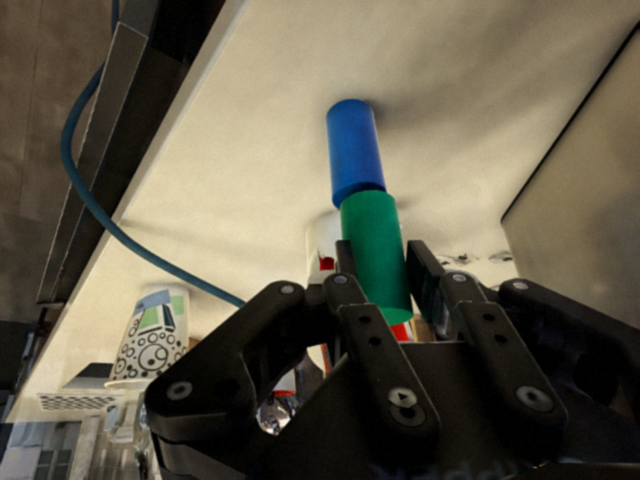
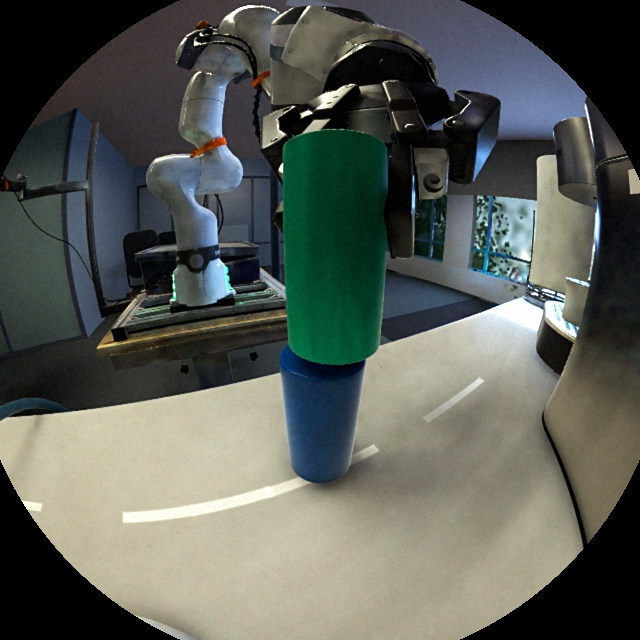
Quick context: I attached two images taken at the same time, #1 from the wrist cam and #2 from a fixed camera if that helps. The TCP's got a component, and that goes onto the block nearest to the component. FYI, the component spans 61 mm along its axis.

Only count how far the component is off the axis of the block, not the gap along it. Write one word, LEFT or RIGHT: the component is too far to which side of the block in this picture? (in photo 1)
RIGHT
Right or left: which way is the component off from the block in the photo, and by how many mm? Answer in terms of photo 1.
Right, 3.8 mm
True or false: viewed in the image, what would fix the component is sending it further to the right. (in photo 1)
False
